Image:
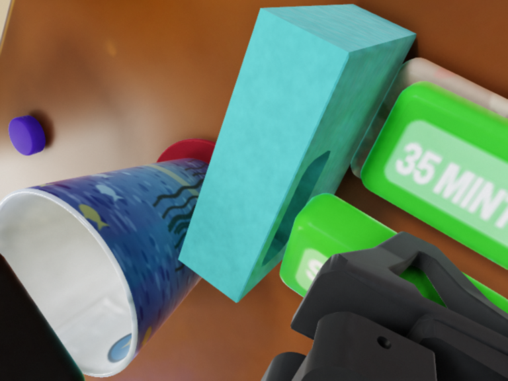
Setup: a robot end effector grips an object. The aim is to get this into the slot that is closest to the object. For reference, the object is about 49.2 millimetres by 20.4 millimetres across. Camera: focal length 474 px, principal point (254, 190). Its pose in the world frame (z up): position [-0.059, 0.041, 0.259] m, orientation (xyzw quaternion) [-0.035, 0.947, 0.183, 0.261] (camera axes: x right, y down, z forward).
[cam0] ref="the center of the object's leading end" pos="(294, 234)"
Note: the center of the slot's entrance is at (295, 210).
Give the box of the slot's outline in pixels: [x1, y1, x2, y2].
[257, 146, 334, 271]
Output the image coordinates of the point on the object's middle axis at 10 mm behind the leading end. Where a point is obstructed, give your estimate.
(316, 248)
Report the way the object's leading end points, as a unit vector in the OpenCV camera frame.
[-0.80, -0.51, 0.30]
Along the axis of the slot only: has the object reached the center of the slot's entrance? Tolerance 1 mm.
no
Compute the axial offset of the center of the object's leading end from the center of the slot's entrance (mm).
5
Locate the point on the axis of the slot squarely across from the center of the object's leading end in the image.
(305, 217)
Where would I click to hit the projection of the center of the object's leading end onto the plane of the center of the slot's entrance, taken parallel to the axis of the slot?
(284, 227)
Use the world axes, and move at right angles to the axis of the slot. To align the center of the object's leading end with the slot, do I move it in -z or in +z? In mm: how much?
4 mm -z
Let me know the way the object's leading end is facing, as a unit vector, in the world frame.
[0.92, -0.39, 0.00]
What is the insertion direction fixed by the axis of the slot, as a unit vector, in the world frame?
[0.92, -0.40, 0.00]
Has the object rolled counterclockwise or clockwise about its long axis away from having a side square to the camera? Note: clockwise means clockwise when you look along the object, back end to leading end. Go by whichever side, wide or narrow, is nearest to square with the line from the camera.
clockwise
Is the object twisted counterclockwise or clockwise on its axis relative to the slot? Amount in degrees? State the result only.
21° counterclockwise
